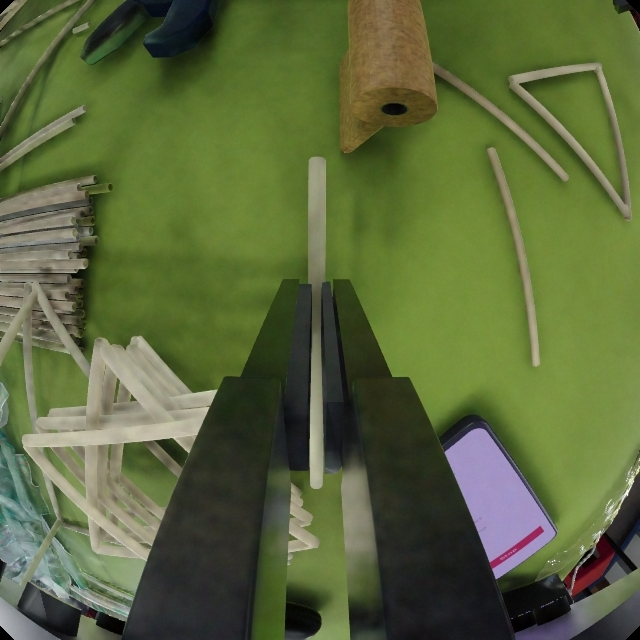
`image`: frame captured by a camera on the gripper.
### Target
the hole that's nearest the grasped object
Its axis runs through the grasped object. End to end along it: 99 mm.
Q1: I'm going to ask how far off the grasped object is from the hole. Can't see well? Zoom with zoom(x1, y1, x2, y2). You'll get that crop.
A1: zoom(180, 10, 480, 310)
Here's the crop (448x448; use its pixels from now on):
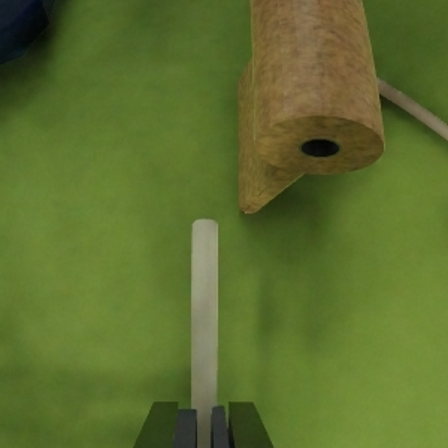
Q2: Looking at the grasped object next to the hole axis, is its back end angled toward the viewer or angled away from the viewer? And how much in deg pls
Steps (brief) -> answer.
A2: Leading end at (205, 221)
30 mm back along its center line: (204, 399)
If it were straight, that would be at (202, 400)
The difference has a component of 2.1 px away from the viewer
At about 0.86 px/mm, that's 2.1 / 0.86 = 2.4 mm
Its back end leans asin(2.4 / 30) = 5° that way, so its leading end points toward the viewer
So: away, 5°
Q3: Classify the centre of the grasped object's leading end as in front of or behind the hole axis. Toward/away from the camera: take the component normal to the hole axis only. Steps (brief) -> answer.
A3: Leading end at (205, 221), hole at (320, 148)
Gap along the axis ≈ 16.8 mm
Pushed straight in, it lands at (206, 136)
Its miss has a component of 10.9 px toward the viewer
Scale that way ≈ 2.64 px/mm
Offset = 10.9 / 2.64 = 4.1 mm
So: in front
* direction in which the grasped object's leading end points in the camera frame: [0.01, -0.97, -0.26]
